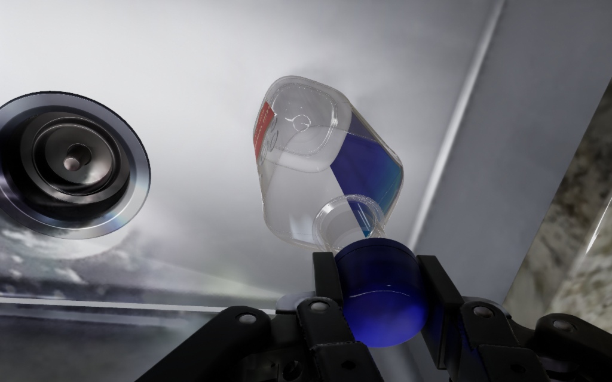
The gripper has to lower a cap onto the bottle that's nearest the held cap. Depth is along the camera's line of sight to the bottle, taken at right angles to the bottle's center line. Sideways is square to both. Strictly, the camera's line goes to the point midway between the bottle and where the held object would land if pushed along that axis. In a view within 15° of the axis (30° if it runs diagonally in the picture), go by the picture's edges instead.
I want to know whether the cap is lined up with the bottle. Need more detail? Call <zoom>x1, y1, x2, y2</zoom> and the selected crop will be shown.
<zoom>260, 150, 470, 360</zoom>
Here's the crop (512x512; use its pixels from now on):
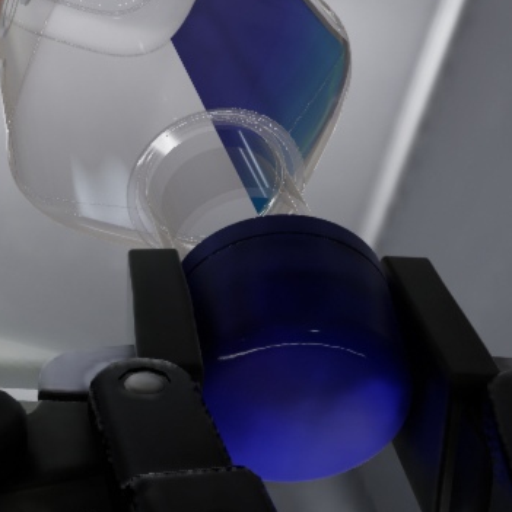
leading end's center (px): (276, 296)
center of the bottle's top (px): (245, 254)
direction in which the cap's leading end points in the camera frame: [0.00, -0.55, 0.83]
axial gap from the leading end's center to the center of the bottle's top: 20.5 mm
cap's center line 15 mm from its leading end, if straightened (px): (307, 363)
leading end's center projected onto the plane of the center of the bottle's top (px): (241, 221)
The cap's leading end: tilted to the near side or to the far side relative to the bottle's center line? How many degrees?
near side, 4°
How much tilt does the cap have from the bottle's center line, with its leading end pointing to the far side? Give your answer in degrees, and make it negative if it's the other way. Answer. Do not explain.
-4
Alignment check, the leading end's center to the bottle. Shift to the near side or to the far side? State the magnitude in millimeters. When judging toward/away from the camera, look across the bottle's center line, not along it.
far side, 6.2 mm
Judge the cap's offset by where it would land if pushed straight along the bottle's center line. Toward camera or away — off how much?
6.2 mm toward the camera.
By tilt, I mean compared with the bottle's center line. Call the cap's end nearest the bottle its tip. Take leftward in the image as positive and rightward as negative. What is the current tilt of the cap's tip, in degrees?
-11°
